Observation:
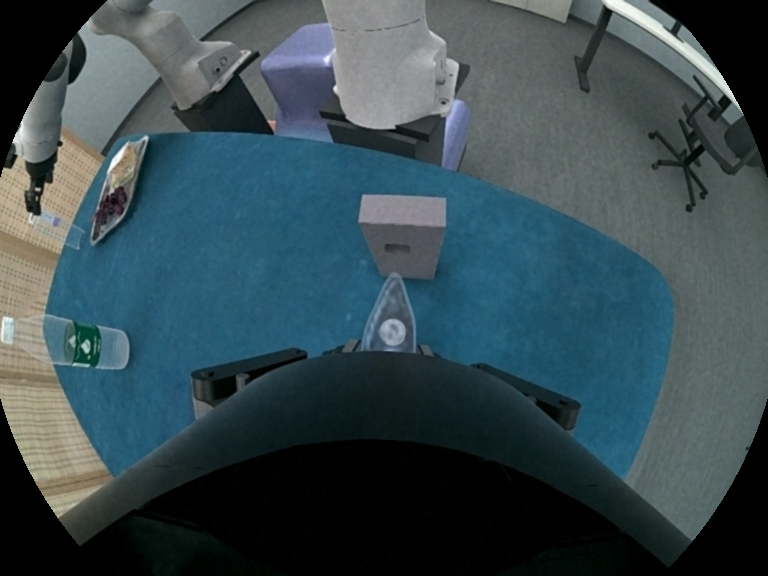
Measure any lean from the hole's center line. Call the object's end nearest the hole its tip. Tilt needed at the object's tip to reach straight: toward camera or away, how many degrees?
Toward, 15°

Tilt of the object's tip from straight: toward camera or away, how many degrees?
Away, 15°

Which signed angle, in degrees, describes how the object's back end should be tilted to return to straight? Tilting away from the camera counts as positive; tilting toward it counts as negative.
+15°
